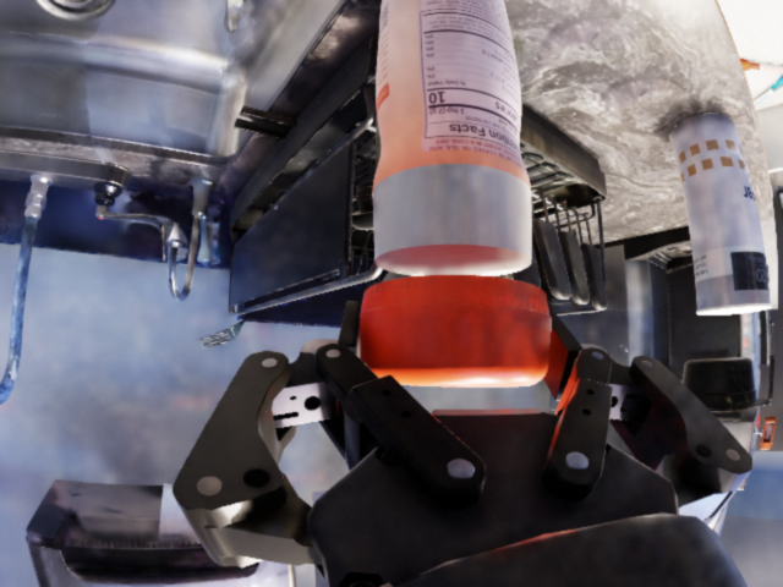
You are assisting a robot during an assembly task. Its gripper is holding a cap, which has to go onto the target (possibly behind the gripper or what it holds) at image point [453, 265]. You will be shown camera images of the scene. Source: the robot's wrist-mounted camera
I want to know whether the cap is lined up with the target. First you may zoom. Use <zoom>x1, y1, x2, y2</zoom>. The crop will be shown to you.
<zoom>330, 150, 650, 470</zoom>
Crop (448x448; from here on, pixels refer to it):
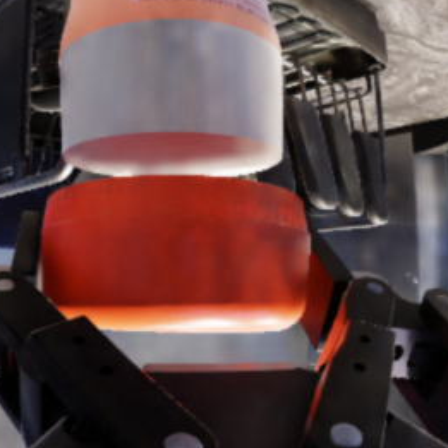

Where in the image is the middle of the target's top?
[172, 160]

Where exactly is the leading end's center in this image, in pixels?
[175, 206]

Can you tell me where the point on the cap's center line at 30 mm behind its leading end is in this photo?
[173, 313]

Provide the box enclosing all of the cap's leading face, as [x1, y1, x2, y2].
[46, 173, 303, 227]

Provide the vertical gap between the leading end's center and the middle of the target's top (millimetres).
15.2 mm

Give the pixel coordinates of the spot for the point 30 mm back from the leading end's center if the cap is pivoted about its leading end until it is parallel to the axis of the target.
[173, 313]

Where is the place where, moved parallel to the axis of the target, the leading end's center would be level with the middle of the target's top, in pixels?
[175, 154]

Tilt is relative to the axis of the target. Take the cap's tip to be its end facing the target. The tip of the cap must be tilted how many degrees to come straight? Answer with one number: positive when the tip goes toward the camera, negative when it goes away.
+4.0°

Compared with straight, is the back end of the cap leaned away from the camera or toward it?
Toward the camera

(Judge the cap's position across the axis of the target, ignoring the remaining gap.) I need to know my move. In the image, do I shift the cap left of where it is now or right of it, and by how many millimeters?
Left of it, 0.8 mm

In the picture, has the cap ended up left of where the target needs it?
No

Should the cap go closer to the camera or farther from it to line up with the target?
Farther
